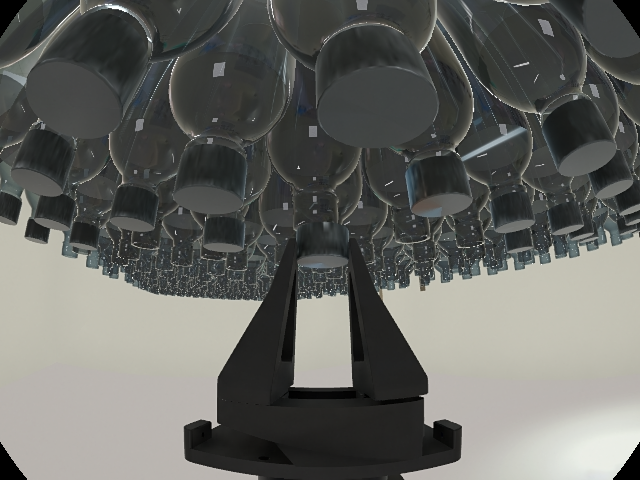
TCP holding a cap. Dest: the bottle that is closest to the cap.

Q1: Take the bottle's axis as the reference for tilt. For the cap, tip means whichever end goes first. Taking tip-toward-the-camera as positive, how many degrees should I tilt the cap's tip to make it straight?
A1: 4 degrees

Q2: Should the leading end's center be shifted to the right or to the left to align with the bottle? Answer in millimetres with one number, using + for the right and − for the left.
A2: -4

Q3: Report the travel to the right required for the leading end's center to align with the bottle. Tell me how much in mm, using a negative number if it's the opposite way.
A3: -4

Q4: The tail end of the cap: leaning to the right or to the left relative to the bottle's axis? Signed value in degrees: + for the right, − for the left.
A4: -1

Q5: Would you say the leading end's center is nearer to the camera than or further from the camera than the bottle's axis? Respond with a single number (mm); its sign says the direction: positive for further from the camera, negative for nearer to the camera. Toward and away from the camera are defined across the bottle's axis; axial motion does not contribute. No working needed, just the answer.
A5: -2
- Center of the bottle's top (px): (315, 228)
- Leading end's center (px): (322, 231)
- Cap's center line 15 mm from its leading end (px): (322, 258)
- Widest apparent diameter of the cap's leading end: 51 px
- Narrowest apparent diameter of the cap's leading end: 19 px
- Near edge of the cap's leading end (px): (322, 221)
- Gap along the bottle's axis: 2 mm
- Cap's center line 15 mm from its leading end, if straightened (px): (323, 259)
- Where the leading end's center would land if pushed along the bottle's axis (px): (322, 227)
